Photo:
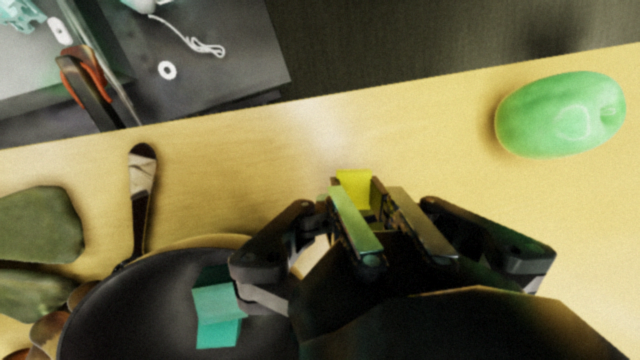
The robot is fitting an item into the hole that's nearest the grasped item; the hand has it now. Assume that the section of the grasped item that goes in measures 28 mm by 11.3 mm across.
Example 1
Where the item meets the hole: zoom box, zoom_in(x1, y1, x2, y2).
zoom_in(300, 150, 420, 270)
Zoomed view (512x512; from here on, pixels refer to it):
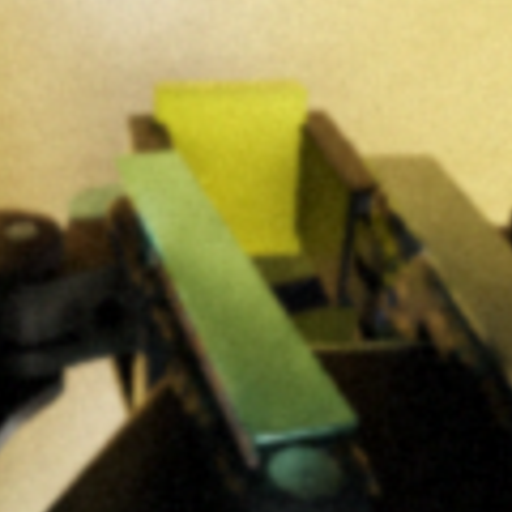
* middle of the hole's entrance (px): [313, 292]
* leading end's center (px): [223, 246]
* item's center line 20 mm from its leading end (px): [225, 148]
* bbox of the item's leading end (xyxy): [153, 236, 299, 256]
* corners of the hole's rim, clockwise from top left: [235, 295], [367, 265], [396, 289], [254, 322]
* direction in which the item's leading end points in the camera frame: [0.01, 0.98, 0.20]
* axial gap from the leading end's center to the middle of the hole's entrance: 13.5 mm
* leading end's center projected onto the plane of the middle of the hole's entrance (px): [232, 307]

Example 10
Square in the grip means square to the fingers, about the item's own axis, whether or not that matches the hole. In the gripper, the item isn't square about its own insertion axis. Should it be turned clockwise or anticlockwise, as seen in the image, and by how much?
anticlockwise, 5.2°

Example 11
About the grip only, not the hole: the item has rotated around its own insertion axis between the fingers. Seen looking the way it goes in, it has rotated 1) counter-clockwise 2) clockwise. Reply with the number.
2

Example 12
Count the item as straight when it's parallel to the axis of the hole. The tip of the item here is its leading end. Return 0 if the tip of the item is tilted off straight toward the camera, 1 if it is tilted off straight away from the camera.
0

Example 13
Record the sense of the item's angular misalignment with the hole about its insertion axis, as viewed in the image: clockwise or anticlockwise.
clockwise

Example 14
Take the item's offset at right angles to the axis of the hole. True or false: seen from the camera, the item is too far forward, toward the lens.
True

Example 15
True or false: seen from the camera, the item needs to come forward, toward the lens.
False

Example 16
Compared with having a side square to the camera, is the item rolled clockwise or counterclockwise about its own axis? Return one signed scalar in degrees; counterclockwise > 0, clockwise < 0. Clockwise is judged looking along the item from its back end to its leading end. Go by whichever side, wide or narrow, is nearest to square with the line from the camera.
5.9

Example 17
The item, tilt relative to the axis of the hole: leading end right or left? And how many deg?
8.9° left

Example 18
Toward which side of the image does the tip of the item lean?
Left
